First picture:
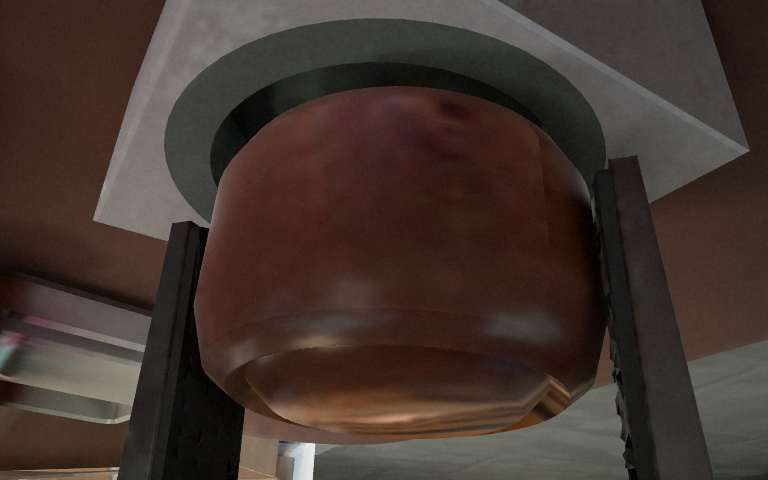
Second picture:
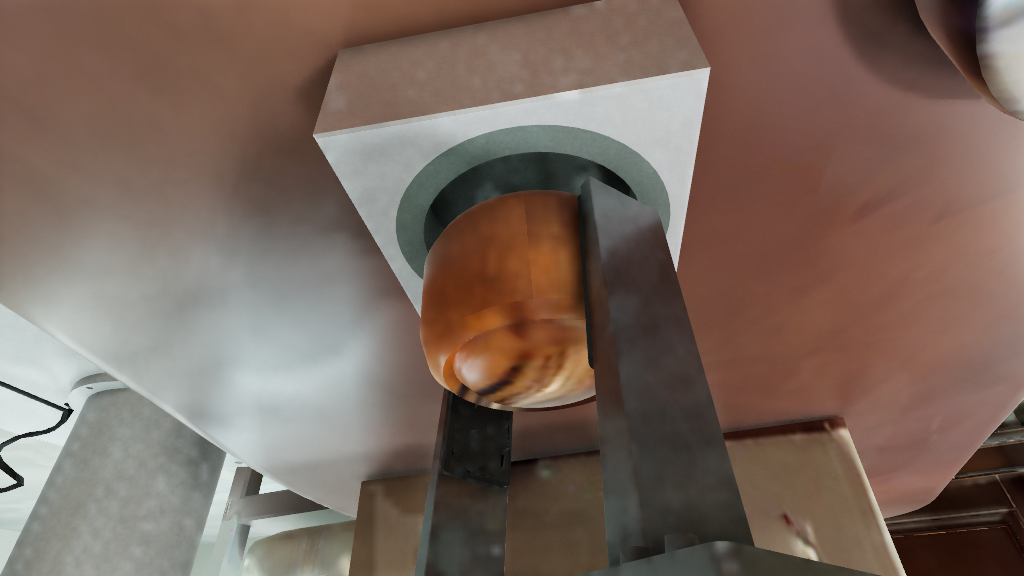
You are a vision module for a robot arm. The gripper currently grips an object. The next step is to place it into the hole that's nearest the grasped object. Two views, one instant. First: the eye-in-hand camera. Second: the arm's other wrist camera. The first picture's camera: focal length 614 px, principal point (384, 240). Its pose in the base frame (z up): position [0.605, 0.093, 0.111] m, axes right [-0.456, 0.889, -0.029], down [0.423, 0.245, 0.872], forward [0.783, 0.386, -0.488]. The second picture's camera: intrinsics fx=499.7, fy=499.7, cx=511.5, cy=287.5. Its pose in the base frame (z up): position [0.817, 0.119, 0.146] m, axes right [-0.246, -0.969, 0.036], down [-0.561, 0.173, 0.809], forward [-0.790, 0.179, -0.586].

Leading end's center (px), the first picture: (402, 201)
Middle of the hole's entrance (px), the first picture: (383, 187)
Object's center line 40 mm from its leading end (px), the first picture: (395, 410)
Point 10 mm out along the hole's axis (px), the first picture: (382, 230)
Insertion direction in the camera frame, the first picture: [0.03, -0.87, 0.49]
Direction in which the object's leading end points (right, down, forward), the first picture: [0.04, -0.87, 0.49]
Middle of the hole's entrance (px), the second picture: (532, 238)
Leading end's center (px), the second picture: (532, 263)
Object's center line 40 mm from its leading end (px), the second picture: (543, 376)
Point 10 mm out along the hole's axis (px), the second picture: (534, 263)
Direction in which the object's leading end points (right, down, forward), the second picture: [-0.05, -0.80, 0.59]
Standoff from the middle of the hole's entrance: 5.6 mm
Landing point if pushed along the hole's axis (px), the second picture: (531, 249)
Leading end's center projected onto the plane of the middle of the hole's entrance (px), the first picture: (402, 177)
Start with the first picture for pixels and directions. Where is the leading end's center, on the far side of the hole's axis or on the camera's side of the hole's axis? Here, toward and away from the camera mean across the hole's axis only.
Camera's side
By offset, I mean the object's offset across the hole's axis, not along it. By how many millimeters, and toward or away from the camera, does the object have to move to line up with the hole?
3.8 mm away from the camera.
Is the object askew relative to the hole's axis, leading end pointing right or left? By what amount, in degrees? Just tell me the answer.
Right, 1°
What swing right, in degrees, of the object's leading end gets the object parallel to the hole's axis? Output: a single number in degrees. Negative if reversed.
-1
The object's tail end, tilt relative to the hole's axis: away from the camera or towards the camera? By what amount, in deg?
0°
